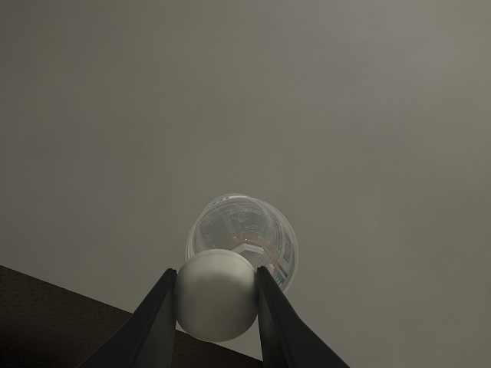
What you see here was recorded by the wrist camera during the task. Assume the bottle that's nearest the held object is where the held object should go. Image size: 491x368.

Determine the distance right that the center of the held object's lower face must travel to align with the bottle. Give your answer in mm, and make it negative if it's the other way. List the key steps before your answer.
Leading end at (217, 286), bottle at (248, 272)
Gap along the axis ≈ 38.8 mm
Pushed straight on, it lands at (217, 263)
Its miss has a component of 31.1 px left
Scale that way ≈ 2.25 px/mm
Offset = 31.1 / 2.25 = 13.8 mm
Final answer: 13.8
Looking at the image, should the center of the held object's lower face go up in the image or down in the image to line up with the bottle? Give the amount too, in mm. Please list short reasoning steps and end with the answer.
Leading end at (217, 286), bottle at (248, 272)
Gap along the axis ≈ 38.8 mm
Pushed straight on, it lands at (217, 263)
Its miss has a component of 8.9 px up in the image
Scale that way ≈ 2.25 px/mm
Offset = 8.9 / 2.25 = 4.0 mm
Final answer: 4.0 mm down
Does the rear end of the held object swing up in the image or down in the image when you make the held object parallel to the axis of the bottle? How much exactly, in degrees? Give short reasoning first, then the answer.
Leading end at (217, 286)
10 mm back along its center line: (216, 303)
If it were straight, that would be at (216, 295)
The difference has a component of 9.2 px down in the image
At about 3.16 px/mm, that's 9.2 / 3.16 = 2.9 mm
Its rear end leans asin(2.9 / 10) = 17° that way, so its leading end points up in the image
Final answer: 17° up
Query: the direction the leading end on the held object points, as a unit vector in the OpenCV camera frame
[-0.06, -0.28, 0.96]
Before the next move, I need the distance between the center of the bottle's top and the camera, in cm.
17.5 cm
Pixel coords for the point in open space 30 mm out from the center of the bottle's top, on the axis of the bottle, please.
(254, 290)
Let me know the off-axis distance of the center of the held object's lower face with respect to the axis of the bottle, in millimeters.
14.4
